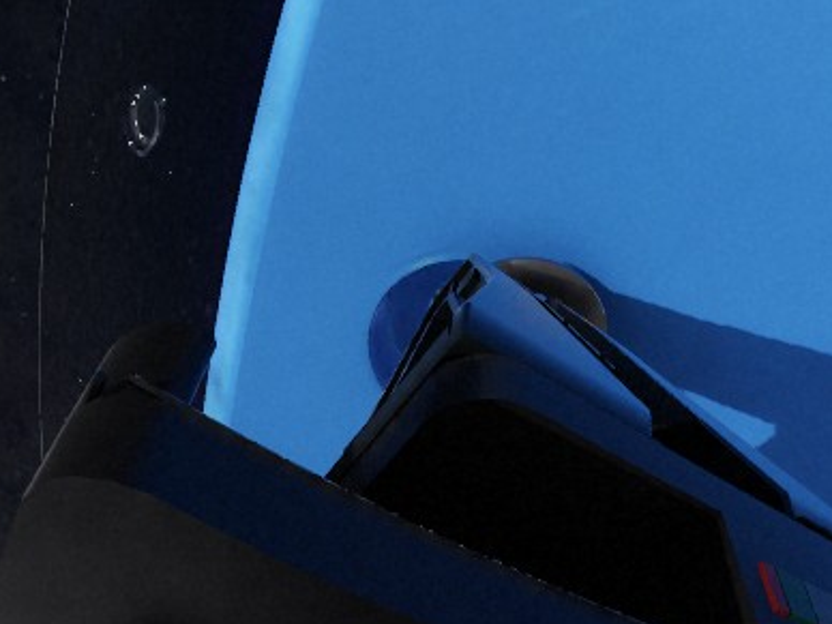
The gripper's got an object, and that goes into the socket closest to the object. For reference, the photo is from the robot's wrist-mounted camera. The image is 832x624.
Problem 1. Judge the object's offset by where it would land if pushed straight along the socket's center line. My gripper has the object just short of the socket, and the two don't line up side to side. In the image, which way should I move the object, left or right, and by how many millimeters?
Left, 10 mm
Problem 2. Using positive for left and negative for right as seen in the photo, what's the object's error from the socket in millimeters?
-10 mm
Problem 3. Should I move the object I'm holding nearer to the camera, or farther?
I should move it farther.
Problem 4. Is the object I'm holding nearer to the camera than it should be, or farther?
It's nearer than it should be.
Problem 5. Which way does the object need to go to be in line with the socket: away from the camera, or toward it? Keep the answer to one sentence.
It needs to go away from the camera.
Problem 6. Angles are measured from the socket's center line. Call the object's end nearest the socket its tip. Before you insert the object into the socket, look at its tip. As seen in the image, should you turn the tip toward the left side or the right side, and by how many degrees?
The right side, 2 degrees
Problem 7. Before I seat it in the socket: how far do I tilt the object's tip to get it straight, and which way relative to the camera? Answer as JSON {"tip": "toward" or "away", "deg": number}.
{"tip": "toward", "deg": 3}
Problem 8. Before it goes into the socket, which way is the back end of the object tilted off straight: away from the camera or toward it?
The back end is tilted 3° toward the camera.
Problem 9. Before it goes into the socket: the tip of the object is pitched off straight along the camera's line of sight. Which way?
Away from the lens
